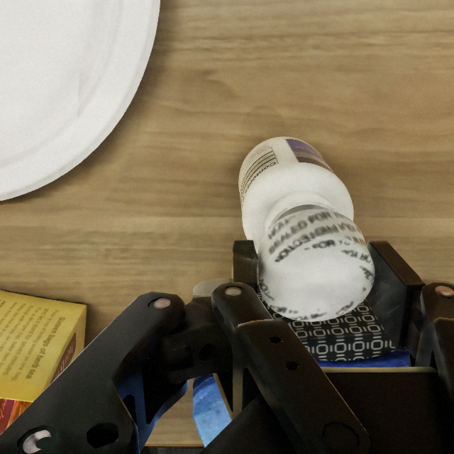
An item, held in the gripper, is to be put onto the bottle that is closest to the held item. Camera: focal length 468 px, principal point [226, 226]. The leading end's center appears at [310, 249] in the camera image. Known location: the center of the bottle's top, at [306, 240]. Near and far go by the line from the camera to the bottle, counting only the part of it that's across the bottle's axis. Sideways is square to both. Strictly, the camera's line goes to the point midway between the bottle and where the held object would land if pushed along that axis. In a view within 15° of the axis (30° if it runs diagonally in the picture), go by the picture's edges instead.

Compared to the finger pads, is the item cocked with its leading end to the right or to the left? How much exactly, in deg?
0 degrees
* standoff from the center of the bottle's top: 8.0 mm
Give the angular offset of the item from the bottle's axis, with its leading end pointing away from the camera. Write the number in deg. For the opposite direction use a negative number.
-15
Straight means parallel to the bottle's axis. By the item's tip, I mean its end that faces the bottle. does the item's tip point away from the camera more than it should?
no
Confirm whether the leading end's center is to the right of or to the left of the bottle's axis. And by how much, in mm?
0.0 mm
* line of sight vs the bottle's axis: 26 degrees
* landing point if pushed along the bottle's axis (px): [307, 240]
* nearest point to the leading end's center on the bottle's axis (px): [310, 249]
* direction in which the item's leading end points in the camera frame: [-0.01, -0.62, 0.79]
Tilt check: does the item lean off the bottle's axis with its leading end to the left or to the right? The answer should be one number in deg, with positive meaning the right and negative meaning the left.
6
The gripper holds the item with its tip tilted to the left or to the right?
The tip is tilted to the right.
